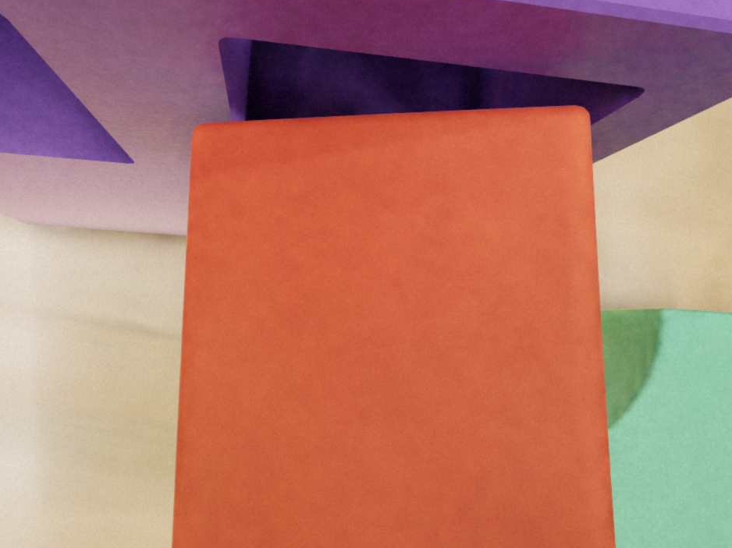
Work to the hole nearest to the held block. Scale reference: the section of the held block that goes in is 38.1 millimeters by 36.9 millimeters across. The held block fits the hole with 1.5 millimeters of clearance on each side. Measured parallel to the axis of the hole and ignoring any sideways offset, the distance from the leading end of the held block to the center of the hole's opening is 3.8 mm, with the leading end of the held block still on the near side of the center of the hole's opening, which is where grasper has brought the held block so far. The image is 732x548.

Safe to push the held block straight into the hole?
No. Roll the held block 16° clockwise, as seen from its back end. Then push it straight in.

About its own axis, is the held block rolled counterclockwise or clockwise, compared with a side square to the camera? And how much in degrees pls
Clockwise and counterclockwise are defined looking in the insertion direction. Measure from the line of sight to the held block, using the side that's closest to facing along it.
counterclockwise, 3°
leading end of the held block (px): (389, 172)
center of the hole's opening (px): (391, 142)
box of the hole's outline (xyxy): [212, 34, 652, 193]
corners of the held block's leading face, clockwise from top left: (184, 116), (593, 98), (512, 205), (286, 209)
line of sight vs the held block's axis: 72°
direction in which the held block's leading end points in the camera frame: [0.01, -0.99, 0.14]
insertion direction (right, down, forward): [0.05, -0.99, 0.13]
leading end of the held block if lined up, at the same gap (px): (390, 171)
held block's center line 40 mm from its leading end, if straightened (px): (376, 503)
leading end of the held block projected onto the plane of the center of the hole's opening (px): (390, 143)
